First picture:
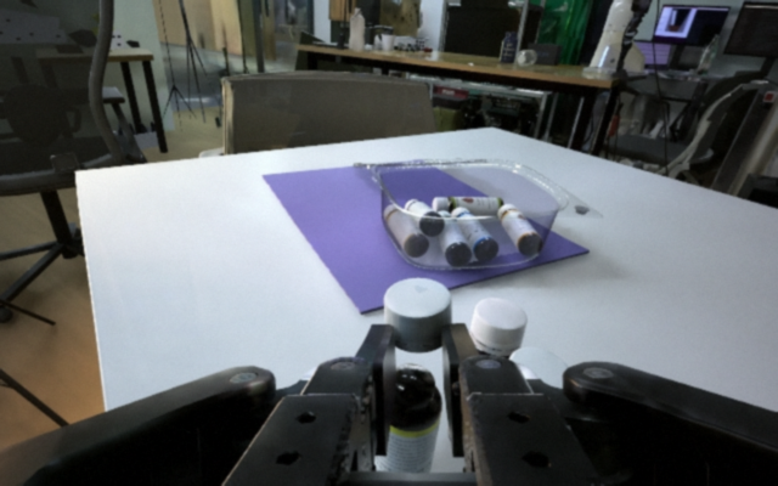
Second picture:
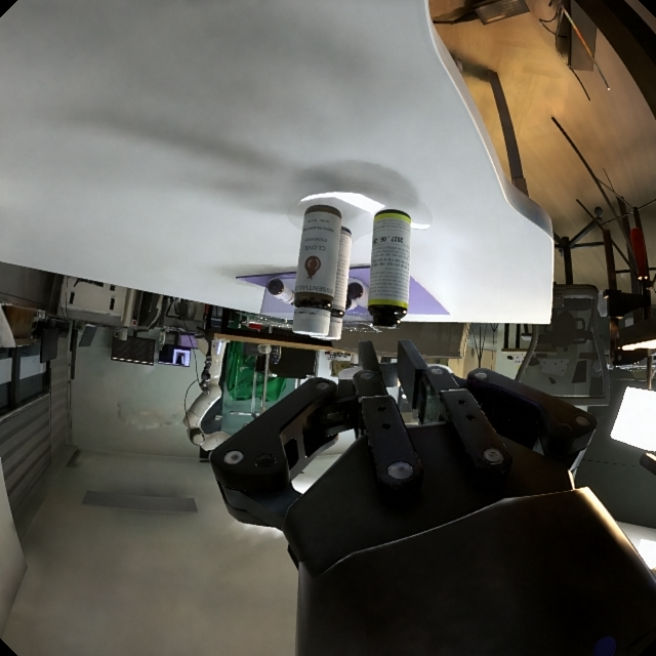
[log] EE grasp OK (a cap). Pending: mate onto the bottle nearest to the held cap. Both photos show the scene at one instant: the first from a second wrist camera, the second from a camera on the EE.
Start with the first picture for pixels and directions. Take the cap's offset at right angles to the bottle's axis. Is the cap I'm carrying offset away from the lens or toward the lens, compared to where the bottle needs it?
It's offset away from the lens.

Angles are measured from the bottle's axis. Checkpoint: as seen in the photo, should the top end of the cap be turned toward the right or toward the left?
right

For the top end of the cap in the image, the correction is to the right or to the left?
right
